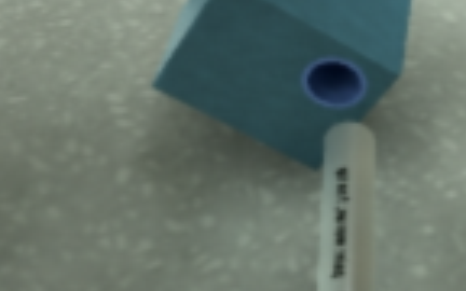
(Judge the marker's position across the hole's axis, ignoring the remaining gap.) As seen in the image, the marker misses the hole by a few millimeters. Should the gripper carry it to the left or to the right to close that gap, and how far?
To the left, 6 mm
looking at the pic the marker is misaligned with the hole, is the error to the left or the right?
to the right
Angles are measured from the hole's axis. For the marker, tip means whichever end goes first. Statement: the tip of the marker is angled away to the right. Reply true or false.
false
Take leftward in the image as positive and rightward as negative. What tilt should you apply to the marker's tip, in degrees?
-5.9°
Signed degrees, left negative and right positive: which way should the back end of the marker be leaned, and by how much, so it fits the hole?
-5.9°
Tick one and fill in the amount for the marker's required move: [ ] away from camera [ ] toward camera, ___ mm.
Away from camera, 3 mm
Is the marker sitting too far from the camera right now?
No
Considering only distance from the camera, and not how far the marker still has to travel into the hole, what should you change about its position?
Move it farther from the camera
